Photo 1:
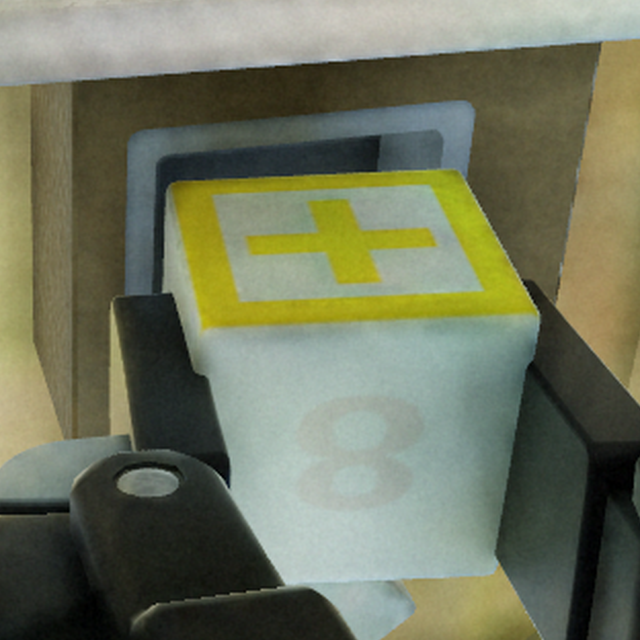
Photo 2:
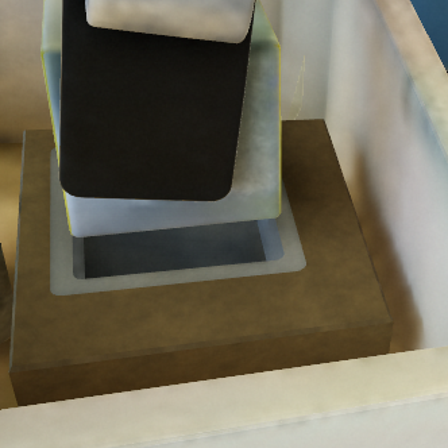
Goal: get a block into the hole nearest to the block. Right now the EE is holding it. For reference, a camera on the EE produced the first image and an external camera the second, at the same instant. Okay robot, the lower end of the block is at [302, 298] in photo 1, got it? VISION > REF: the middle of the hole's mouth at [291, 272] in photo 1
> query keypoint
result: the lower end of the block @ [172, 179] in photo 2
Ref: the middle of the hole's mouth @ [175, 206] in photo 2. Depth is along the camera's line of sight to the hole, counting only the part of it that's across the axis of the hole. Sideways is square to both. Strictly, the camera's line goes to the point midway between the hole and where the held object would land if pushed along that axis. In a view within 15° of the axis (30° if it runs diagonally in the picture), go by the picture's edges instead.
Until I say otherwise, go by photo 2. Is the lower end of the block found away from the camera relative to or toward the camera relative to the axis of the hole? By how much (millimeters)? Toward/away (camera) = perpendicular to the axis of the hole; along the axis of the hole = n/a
Away, 0.4 mm
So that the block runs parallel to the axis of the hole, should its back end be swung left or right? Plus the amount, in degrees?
Right, 1°
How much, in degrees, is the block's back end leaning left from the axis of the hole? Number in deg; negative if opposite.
1
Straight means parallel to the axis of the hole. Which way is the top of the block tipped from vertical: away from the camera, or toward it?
away
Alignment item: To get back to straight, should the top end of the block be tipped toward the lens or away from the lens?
The top end should be tipped 7° toward the lens.
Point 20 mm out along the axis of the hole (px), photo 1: [351, 372]
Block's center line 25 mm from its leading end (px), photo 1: [350, 439]
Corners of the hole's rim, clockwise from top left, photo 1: [156, 153], [445, 128], [413, 380], [148, 406]
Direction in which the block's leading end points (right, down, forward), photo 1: [-0.01, -0.54, 0.84]
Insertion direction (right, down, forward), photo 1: [-0.13, -0.52, 0.85]
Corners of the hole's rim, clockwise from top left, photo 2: [70, 155], [258, 146], [285, 259], [71, 280]
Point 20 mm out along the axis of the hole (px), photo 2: [167, 103]
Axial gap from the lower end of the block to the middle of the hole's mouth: 5.3 mm
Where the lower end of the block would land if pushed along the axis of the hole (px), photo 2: [174, 204]
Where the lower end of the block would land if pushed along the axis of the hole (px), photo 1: [288, 273]
